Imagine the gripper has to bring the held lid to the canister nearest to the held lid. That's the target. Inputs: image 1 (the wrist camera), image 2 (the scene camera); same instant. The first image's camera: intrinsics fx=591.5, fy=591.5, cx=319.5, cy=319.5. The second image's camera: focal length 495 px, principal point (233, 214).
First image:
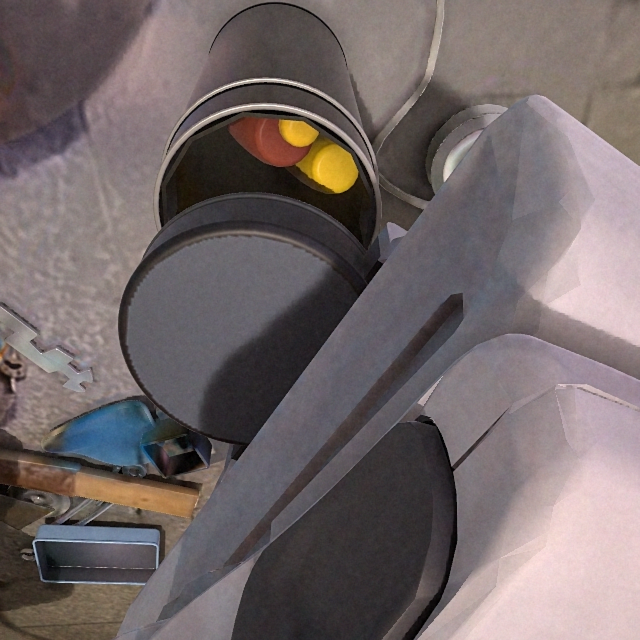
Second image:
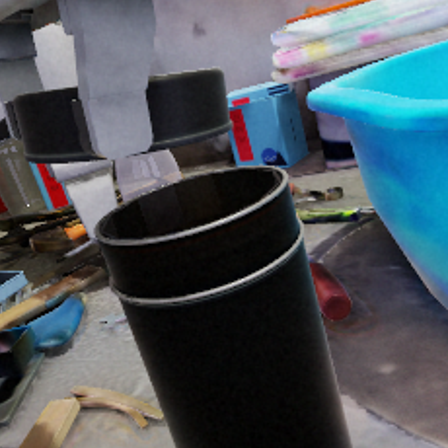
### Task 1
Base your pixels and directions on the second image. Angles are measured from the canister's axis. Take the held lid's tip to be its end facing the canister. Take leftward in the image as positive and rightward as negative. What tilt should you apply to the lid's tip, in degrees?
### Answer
-7.7°
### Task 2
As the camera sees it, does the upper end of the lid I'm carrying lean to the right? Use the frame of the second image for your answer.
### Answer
Yes
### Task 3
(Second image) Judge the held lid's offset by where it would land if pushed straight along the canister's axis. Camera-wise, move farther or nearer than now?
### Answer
Nearer
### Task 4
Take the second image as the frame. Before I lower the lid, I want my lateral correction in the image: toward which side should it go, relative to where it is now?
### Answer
The right.
